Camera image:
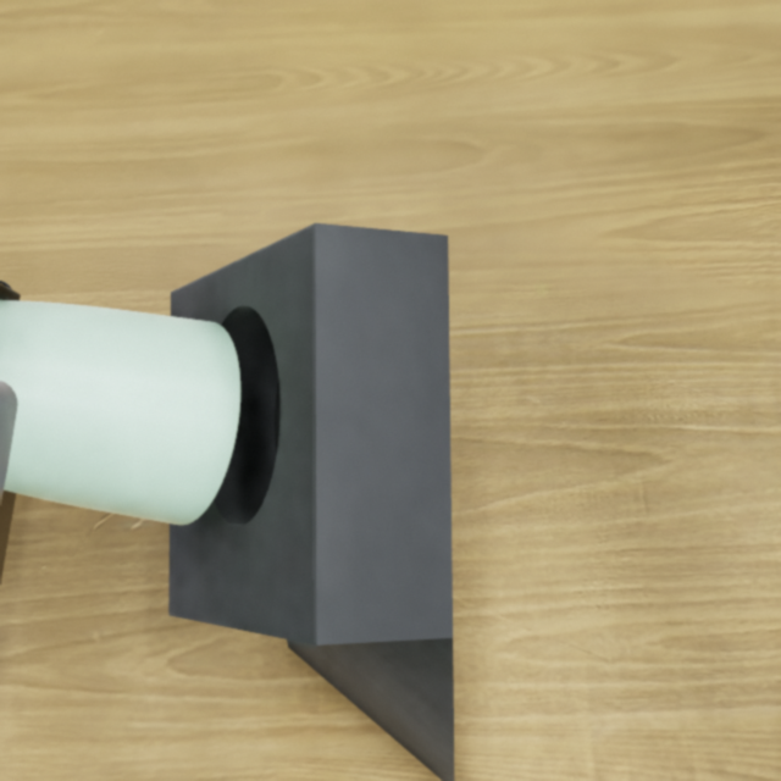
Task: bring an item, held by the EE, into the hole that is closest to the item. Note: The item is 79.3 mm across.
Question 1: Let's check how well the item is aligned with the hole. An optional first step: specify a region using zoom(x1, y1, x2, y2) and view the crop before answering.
zoom(0, 150, 480, 630)
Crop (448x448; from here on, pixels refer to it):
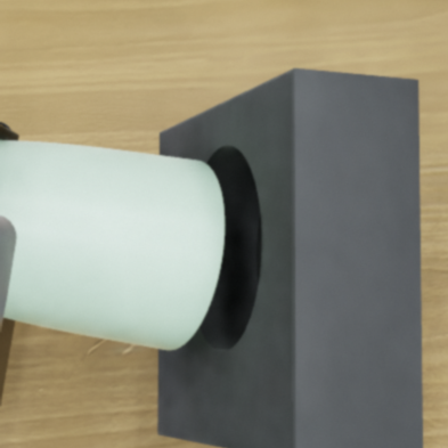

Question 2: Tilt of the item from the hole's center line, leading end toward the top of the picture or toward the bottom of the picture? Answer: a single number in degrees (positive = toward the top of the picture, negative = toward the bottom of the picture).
-7.1

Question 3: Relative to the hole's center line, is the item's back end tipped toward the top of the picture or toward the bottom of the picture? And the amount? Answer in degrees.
7.1 degrees up

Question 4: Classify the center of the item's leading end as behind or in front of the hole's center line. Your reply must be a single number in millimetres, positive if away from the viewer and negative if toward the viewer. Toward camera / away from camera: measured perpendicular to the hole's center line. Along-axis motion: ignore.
24.6

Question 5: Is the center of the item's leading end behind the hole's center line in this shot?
Yes

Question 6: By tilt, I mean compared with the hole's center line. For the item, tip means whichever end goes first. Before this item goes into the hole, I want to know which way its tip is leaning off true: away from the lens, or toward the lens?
Away from the lens

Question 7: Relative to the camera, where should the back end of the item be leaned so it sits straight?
Away from the camera

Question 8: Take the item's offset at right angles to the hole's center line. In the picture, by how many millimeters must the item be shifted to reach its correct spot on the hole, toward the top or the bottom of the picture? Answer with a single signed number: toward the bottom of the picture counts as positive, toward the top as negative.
-3.1 mm
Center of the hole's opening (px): [222, 247]
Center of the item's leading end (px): [182, 254]
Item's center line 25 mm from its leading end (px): [124, 245]
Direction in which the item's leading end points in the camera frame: [0.85, 0.16, 0.51]
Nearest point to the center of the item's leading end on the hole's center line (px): [202, 247]
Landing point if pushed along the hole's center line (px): [201, 254]
